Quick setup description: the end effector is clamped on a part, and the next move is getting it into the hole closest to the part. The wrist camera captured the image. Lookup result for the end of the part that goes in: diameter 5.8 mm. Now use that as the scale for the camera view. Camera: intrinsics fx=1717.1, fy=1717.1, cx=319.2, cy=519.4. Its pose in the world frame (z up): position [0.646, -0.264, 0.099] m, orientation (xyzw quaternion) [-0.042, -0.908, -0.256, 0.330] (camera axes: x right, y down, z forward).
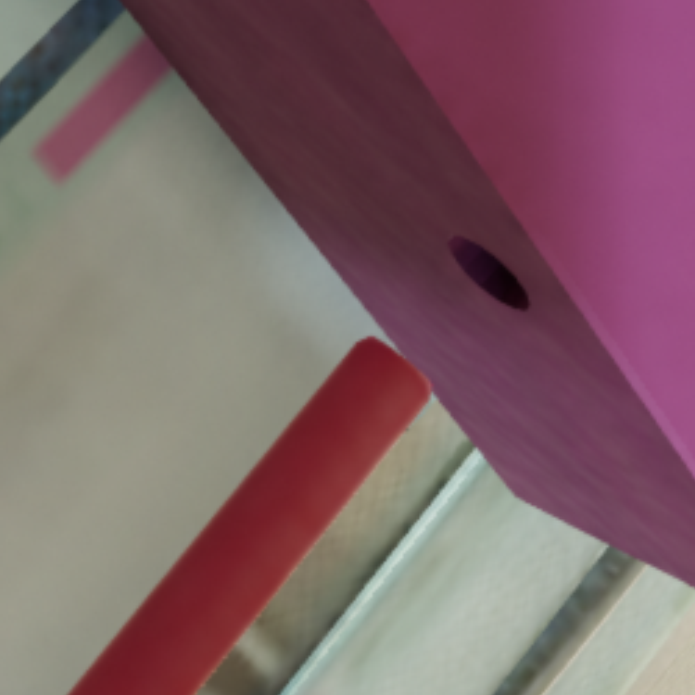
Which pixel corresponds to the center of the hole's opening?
[488, 273]
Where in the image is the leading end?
[401, 360]
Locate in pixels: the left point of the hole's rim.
[448, 236]
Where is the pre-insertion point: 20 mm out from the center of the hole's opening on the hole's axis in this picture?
[267, 519]
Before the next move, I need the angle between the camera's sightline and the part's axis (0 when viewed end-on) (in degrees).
84.1
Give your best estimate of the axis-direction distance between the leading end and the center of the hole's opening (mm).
8
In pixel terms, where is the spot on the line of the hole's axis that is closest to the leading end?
[398, 373]
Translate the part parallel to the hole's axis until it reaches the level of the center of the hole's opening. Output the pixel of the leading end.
[494, 257]
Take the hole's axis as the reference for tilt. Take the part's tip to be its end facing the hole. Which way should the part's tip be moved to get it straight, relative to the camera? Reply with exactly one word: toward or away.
away
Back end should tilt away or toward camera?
toward
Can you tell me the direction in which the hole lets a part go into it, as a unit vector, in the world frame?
[-0.77, -0.64, 0.00]
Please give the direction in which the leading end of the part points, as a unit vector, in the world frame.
[-0.68, -0.73, 0.05]
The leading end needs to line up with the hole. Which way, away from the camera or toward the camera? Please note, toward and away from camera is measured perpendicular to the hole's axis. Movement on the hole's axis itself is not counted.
Away
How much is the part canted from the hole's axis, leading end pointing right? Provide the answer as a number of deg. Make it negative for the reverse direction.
-3.2
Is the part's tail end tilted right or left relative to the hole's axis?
Right
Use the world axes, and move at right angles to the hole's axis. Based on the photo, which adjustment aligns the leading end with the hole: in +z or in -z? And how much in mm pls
2 mm -z
